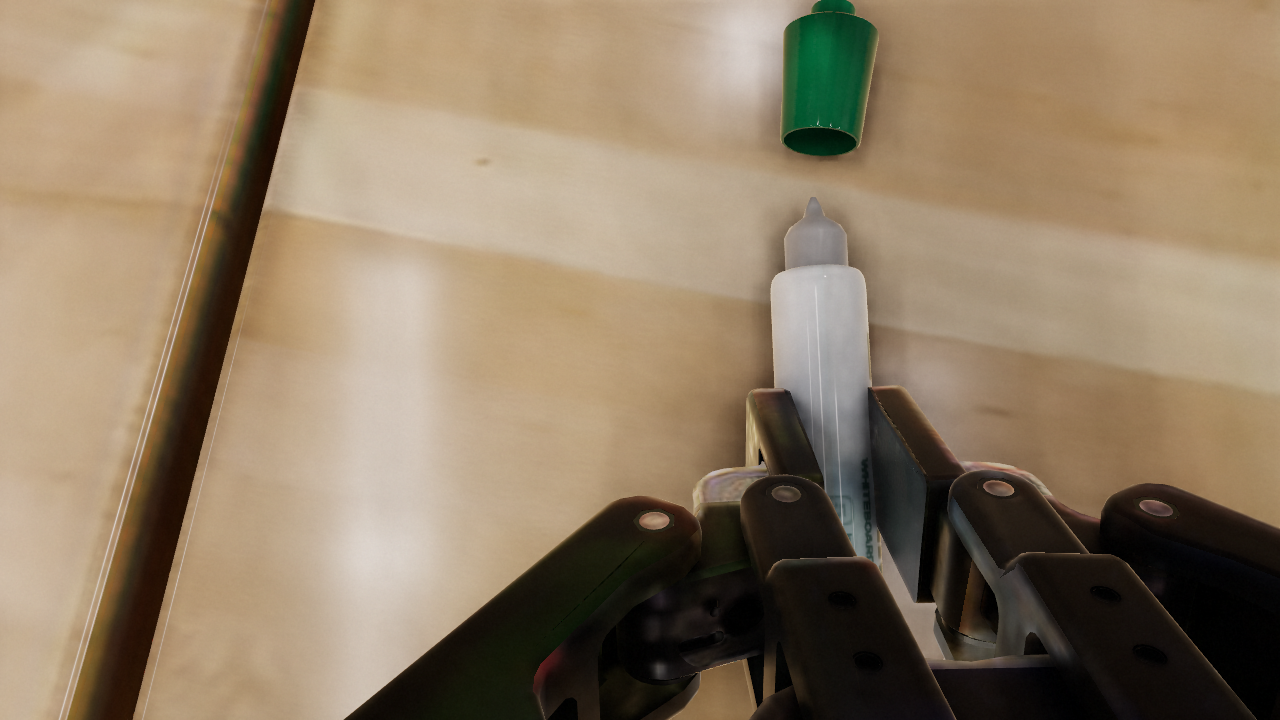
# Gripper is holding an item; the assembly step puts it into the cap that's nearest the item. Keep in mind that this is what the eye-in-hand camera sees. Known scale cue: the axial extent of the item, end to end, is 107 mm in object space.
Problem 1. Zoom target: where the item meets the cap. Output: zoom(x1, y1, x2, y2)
zoom(600, 30, 990, 420)
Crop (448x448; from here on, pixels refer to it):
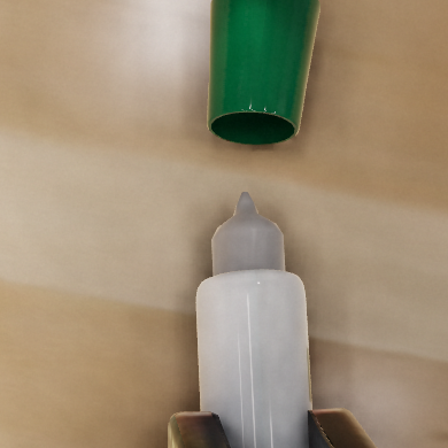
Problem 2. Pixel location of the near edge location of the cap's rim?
(254, 112)
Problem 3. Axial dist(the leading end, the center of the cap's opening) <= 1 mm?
no
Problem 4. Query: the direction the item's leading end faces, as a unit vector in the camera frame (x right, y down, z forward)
[-0.02, -0.99, 0.15]
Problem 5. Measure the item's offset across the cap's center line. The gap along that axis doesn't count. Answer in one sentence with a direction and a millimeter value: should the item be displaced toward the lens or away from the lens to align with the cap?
It should be displaced 1.7 mm toward the lens.
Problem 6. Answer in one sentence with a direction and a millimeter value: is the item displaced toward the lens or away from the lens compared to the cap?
It is displaced 1.7 mm away from the lens.
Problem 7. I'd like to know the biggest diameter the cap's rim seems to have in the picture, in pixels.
84 px
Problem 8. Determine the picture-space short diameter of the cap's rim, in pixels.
32 px
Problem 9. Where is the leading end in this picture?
(244, 192)
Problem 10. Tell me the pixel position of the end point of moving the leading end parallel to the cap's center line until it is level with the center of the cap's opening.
(251, 132)
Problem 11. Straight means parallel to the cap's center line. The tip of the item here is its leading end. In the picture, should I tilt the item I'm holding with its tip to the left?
No
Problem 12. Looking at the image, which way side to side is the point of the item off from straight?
Left
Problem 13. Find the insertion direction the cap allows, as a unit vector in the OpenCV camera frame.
[0.12, -0.98, 0.13]
